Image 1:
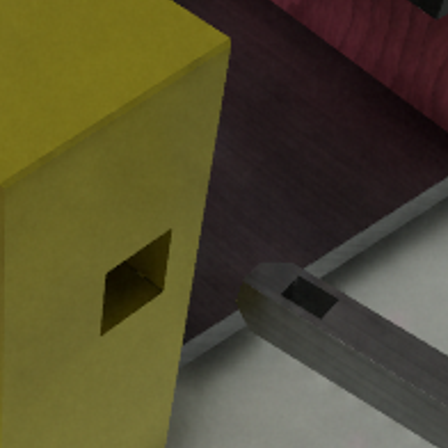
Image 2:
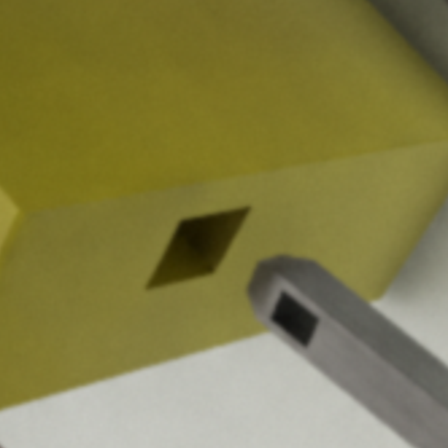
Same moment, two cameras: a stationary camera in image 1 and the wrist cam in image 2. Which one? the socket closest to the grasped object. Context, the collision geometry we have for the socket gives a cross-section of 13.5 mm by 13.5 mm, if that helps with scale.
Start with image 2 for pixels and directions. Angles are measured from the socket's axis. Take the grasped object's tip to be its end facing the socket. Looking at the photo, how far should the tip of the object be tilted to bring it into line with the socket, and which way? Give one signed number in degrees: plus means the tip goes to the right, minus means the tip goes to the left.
9°
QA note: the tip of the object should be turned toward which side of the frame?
Right
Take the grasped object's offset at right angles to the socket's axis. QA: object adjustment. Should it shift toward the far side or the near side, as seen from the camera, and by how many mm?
Far side, 9 mm
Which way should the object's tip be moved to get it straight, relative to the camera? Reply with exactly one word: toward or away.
toward
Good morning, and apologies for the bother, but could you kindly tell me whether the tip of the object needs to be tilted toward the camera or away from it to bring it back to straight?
Toward
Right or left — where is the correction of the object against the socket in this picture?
Left
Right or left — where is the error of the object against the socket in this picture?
Right
